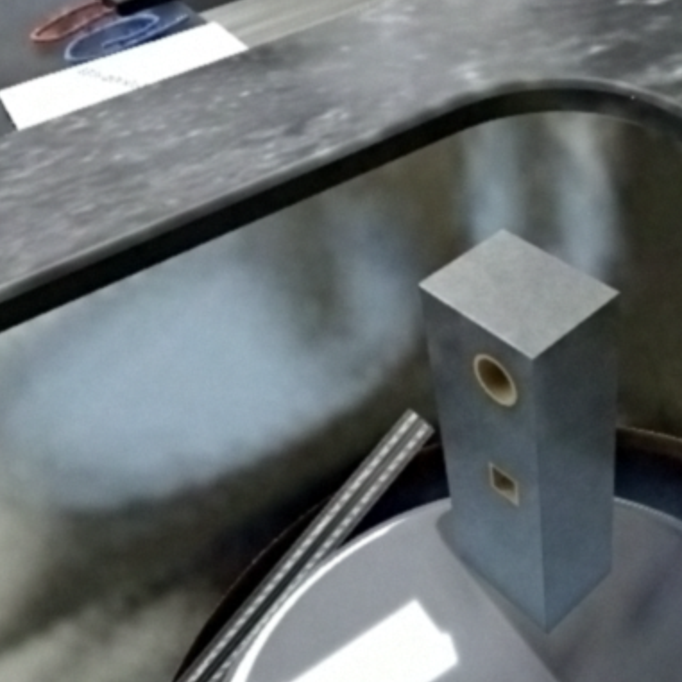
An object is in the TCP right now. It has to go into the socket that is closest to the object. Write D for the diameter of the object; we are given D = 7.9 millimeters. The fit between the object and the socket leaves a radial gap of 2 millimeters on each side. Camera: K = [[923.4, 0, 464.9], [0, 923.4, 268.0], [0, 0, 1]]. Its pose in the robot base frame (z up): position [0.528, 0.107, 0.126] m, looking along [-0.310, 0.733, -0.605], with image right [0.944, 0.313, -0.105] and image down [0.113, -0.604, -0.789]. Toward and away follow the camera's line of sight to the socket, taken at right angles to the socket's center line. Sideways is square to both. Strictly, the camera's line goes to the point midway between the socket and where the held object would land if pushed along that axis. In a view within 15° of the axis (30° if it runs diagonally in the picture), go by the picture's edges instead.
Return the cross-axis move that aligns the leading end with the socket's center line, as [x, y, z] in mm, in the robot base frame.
[5.7, -3.1, 3.4]
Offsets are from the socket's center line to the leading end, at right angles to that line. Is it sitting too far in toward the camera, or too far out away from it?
Too far out away from it
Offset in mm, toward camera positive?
-6.7 mm
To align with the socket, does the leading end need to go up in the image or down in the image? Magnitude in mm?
Down, 2.9 mm
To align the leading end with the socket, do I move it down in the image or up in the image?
Down
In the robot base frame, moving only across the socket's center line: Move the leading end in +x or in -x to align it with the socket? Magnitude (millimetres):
+x, 5.7 mm
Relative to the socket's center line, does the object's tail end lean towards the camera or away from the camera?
Away
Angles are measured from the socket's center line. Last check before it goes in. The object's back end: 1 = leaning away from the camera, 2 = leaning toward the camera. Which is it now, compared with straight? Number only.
1
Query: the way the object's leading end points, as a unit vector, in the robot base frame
[0.45, 0.81, 0.37]
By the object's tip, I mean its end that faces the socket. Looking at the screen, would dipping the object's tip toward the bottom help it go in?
Yes
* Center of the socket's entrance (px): (494, 380)
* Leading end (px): (421, 419)
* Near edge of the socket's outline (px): (504, 373)
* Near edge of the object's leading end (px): (423, 419)
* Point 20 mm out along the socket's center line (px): (431, 427)
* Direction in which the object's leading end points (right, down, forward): [0.64, -0.73, 0.23]
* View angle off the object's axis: 85°
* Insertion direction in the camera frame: [0.72, -0.48, 0.50]
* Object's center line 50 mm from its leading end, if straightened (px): (240, 555)
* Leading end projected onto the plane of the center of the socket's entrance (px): (477, 377)
